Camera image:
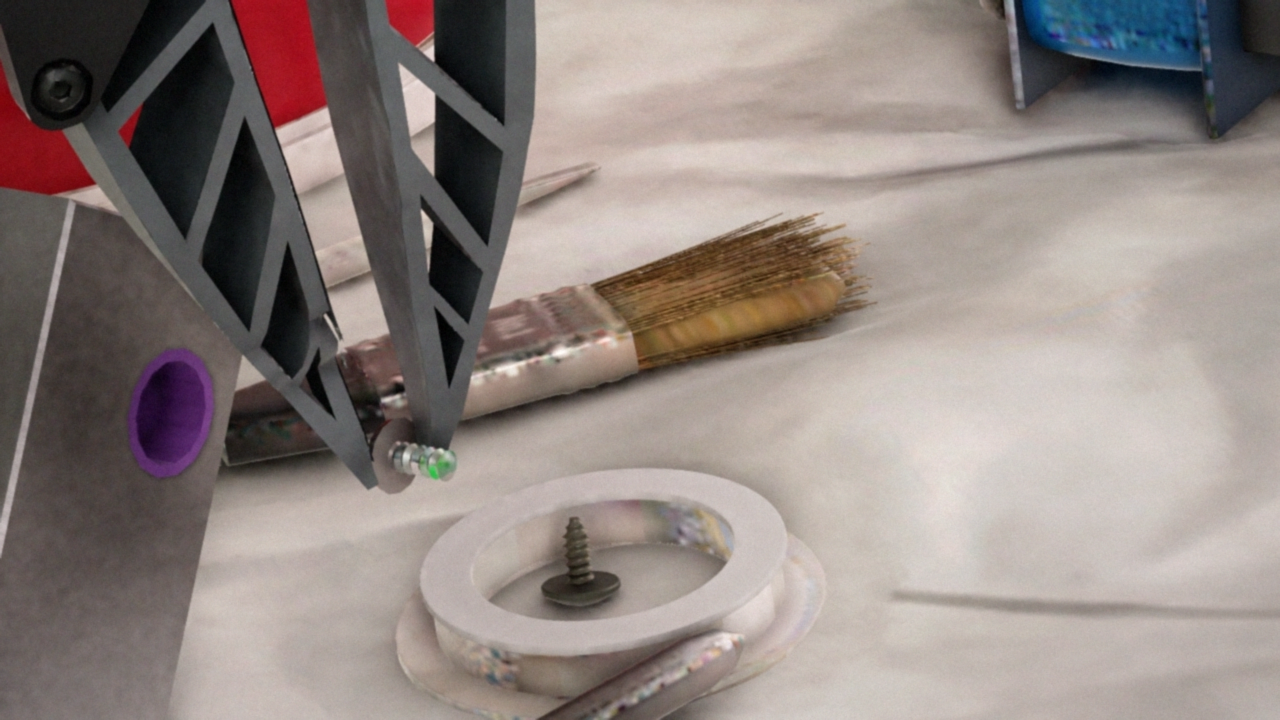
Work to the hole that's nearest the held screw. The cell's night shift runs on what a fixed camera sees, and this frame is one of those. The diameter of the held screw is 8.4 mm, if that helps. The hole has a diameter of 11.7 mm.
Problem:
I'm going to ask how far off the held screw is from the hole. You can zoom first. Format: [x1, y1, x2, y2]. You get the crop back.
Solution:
[0, 160, 490, 650]
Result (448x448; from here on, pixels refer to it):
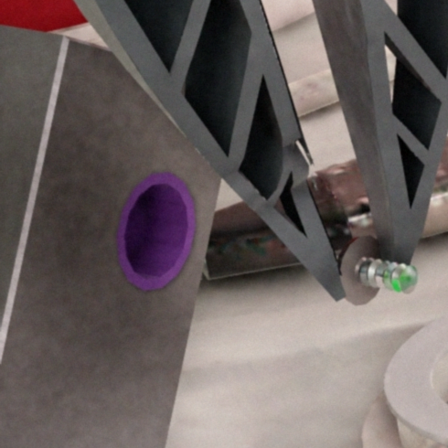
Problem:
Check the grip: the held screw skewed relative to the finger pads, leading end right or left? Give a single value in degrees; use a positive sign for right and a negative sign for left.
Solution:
-31.5
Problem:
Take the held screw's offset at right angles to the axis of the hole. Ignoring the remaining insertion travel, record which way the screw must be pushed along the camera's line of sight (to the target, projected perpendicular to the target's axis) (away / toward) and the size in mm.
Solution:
Toward, 5.4 mm
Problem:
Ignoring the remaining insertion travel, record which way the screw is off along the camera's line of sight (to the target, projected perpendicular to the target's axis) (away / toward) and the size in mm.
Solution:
Away, 5.4 mm
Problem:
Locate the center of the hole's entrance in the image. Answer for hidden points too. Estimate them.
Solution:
(156, 231)
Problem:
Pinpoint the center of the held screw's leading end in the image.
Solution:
(348, 267)
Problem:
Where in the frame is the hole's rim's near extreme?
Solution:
(125, 225)
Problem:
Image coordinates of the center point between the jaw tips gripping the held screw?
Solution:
(365, 281)
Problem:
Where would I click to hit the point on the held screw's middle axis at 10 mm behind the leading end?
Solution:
(414, 280)
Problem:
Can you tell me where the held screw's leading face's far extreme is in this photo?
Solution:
(369, 271)
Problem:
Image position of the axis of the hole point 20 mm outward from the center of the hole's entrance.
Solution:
(288, 257)
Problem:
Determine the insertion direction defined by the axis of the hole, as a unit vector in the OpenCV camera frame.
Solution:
[-0.83, -0.14, 0.55]
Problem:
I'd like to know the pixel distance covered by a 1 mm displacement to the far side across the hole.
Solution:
5.3
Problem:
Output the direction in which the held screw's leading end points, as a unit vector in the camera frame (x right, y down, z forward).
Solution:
[-0.79, -0.14, 0.59]
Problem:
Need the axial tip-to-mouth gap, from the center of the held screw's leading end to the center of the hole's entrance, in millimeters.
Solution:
24.8
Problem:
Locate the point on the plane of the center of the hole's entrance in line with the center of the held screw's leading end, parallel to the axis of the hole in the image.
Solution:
(184, 235)
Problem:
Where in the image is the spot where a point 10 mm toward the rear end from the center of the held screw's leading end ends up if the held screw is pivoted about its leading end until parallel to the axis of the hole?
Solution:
(417, 281)
